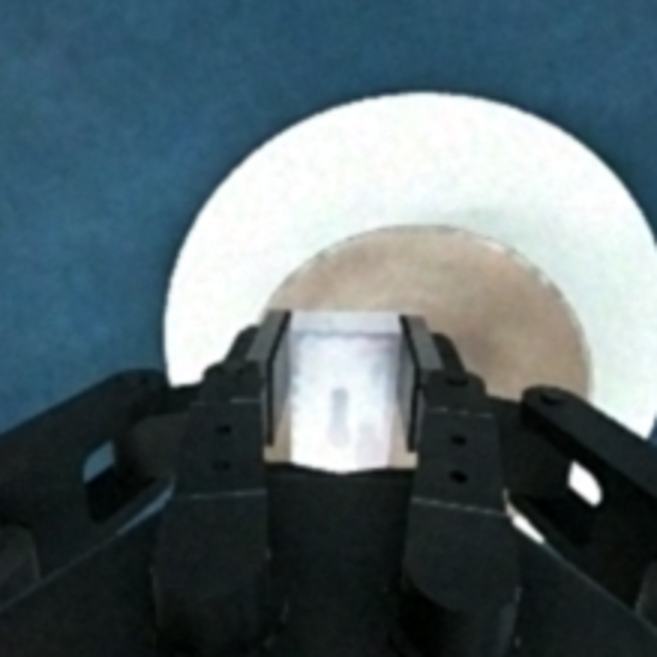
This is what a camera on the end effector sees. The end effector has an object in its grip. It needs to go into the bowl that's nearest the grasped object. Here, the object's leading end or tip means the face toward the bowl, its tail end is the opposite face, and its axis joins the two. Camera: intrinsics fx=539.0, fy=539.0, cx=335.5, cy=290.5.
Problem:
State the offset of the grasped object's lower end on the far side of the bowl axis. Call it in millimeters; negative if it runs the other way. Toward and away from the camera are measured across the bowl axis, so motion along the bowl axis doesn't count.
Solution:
-11.4
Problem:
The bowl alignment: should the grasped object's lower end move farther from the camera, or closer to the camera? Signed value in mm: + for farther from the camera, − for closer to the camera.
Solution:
11.4
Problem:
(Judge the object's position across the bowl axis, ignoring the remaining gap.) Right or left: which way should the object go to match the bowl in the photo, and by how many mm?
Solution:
Right, 22.9 mm
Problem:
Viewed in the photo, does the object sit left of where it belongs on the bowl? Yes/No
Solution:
Yes
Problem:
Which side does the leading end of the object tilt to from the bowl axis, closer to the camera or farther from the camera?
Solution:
Closer
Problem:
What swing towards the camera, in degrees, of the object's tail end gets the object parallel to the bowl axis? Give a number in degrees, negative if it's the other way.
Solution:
14
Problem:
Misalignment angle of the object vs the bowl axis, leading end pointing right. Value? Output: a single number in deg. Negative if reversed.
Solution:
1
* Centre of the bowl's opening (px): [414, 401]
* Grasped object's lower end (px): [342, 389]
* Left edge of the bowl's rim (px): [246, 413]
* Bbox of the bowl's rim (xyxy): [245, 232, 586, 548]
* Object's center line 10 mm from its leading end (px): [341, 410]
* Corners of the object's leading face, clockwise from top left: [292, 307], [398, 312], [385, 459], [294, 455]
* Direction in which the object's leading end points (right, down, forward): [0.04, -0.46, 0.89]
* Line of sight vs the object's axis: 38°
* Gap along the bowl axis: 11.6 mm
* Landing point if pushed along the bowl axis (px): [343, 375]
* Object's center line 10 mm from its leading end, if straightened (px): [341, 403]
